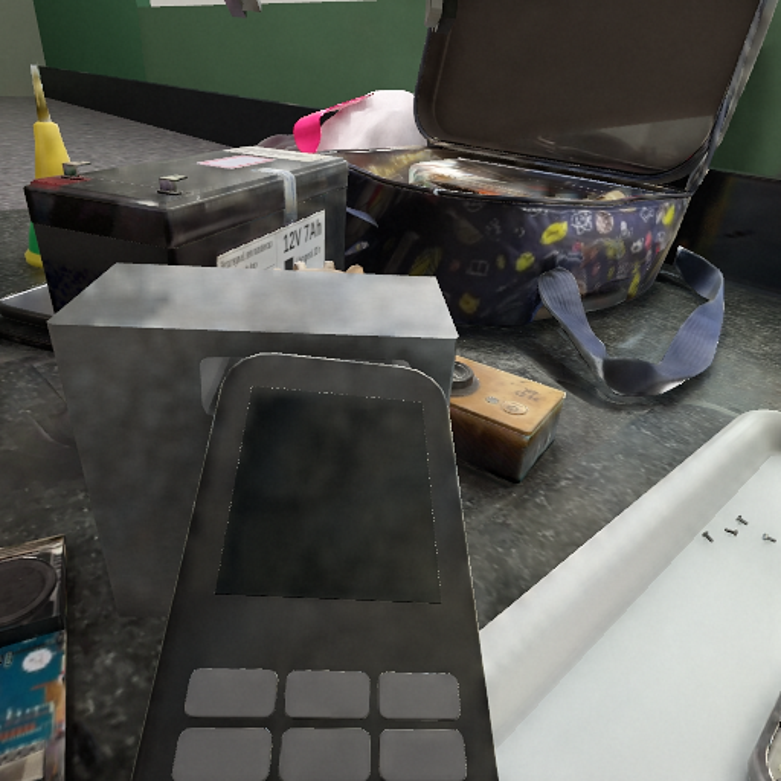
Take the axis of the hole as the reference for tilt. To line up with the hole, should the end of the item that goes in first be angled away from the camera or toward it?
away
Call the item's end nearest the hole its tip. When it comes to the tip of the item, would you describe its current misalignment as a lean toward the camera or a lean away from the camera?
Toward
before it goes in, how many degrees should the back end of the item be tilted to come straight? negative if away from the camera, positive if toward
+17°
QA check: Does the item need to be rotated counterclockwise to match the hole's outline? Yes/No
Yes
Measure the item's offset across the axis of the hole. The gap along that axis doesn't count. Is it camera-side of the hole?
Yes.
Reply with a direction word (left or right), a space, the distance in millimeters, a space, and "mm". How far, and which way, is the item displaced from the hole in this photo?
right 6.4 mm
